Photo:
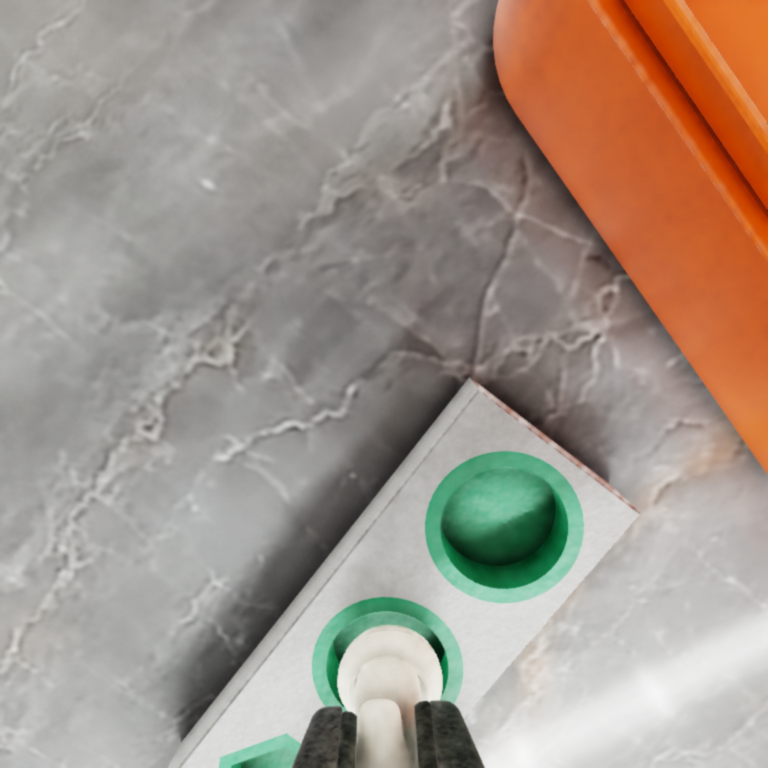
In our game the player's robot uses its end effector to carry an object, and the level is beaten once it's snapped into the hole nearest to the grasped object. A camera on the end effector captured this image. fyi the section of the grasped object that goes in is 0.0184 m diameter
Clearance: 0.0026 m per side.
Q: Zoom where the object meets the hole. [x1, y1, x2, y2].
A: [220, 400, 550, 730]
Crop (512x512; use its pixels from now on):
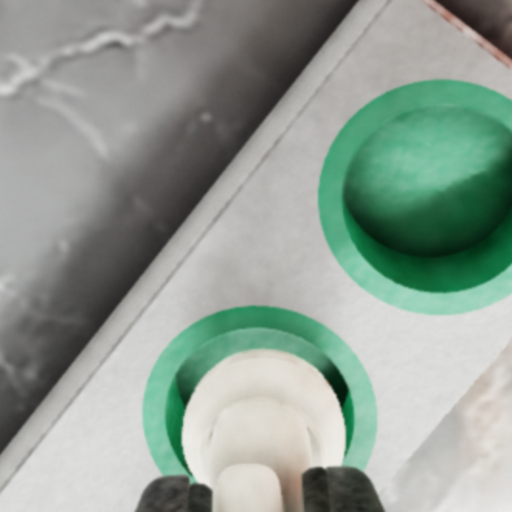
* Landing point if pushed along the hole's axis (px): [267, 380]
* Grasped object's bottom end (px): [264, 414]
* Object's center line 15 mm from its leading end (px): [259, 503]
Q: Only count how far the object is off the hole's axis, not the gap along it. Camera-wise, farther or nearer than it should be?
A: Nearer
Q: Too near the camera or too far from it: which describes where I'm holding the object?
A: Too near the camera.
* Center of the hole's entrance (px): [259, 417]
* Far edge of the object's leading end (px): [260, 483]
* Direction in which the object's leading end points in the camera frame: [0.04, -0.16, 0.99]
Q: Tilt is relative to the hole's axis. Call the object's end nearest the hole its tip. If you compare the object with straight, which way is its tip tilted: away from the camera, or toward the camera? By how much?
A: Toward the camera, 2 degrees
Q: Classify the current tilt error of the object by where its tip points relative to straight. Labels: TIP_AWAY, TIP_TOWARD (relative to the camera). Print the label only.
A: TIP_TOWARD
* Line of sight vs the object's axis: 34°
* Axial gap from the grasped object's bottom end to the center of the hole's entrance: 7 mm
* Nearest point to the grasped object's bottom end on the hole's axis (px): [256, 453]
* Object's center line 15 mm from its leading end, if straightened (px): [259, 498]
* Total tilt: 2°
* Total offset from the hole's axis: 5 mm
